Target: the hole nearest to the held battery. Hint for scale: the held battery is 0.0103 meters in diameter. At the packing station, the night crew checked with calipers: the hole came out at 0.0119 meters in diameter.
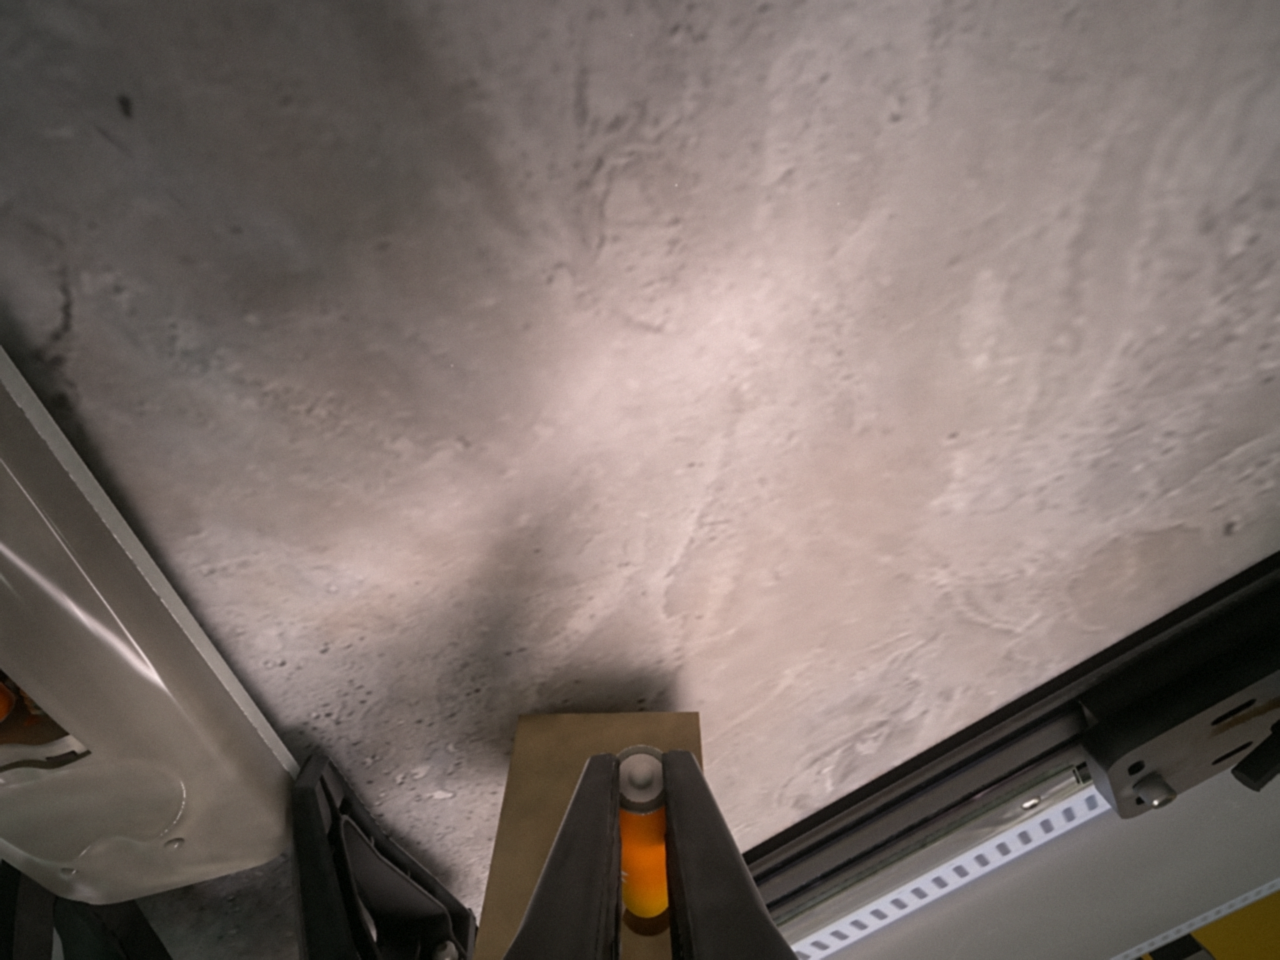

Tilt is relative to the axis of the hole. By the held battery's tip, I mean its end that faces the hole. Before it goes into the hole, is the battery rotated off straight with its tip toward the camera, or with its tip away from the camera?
It's rotated with its tip away from the camera.

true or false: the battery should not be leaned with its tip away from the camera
true

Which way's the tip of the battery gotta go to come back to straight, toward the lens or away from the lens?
Toward
